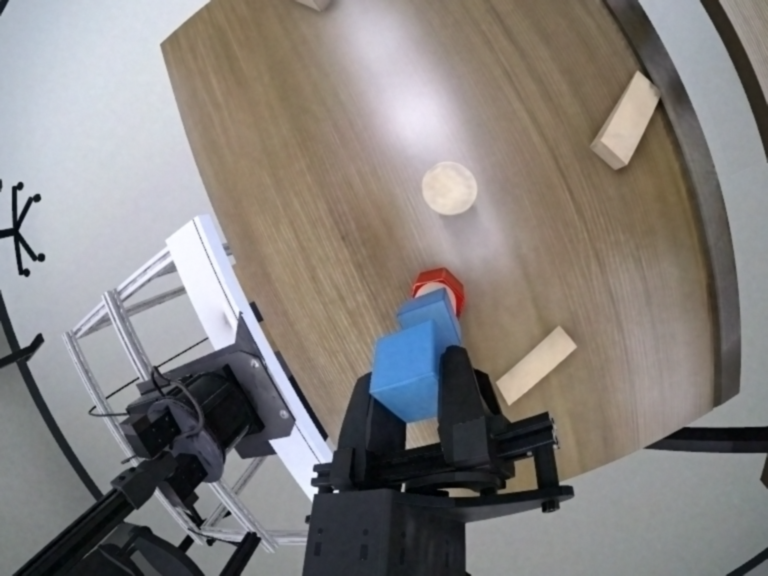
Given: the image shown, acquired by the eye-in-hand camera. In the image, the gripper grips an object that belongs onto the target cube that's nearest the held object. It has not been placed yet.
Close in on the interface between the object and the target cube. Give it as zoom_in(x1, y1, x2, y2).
zoom_in(310, 240, 490, 420)
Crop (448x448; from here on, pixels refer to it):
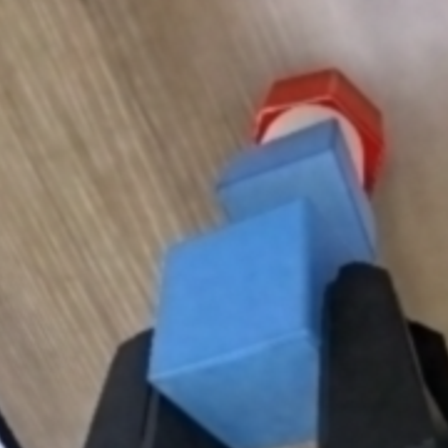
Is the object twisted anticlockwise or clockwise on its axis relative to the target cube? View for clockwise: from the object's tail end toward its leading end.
anticlockwise
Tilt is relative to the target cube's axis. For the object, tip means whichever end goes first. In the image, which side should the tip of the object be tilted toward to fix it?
Right
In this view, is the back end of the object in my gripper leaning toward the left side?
No
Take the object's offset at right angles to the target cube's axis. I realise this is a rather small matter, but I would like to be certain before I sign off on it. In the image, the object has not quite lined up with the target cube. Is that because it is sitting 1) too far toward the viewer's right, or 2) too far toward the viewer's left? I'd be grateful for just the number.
2
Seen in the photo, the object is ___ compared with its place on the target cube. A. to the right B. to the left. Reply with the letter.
B
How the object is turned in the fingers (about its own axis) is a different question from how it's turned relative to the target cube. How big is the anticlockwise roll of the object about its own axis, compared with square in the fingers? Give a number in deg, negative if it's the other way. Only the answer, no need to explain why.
-3
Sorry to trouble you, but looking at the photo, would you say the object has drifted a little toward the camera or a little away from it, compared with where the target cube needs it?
toward
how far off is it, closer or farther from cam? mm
closer, 4 mm
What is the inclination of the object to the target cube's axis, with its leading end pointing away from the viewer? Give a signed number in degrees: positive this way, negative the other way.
-25
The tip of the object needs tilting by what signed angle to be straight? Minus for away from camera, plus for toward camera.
-25°
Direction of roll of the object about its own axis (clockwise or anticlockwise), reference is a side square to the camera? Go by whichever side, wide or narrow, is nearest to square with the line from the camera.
anticlockwise
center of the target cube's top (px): [296, 226]
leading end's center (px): [274, 269]
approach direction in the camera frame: [0.19, -0.24, 0.95]
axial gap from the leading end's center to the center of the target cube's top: 33 mm
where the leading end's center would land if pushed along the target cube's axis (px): [289, 207]
